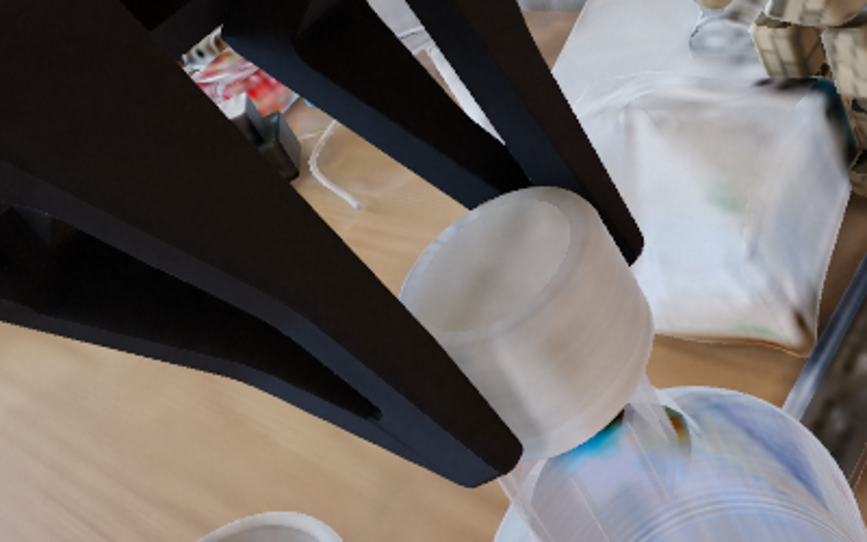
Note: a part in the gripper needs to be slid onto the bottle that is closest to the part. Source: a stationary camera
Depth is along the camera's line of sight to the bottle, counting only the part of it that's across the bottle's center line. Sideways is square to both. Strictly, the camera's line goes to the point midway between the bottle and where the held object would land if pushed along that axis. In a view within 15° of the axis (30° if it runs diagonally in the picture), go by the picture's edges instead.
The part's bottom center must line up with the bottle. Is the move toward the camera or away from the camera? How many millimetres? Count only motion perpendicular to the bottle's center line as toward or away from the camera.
1 mm toward
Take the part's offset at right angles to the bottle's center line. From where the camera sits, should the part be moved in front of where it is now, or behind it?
in front
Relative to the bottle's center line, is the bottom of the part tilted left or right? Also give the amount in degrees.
1° right
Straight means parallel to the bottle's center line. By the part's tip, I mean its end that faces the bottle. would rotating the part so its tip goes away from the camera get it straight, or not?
yes
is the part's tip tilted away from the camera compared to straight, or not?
no
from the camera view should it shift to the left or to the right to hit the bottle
to the left
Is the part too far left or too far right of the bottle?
right
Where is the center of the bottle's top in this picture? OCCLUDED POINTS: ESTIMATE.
[556, 402]
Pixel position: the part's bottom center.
[557, 369]
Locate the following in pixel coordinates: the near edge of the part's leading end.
[597, 438]
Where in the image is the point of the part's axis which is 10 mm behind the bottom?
[524, 314]
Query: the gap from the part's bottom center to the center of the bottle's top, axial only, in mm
4
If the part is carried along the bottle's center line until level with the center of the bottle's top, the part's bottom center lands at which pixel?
[567, 387]
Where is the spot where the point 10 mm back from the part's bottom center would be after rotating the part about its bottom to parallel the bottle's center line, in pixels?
[528, 316]
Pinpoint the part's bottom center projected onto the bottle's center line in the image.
[546, 383]
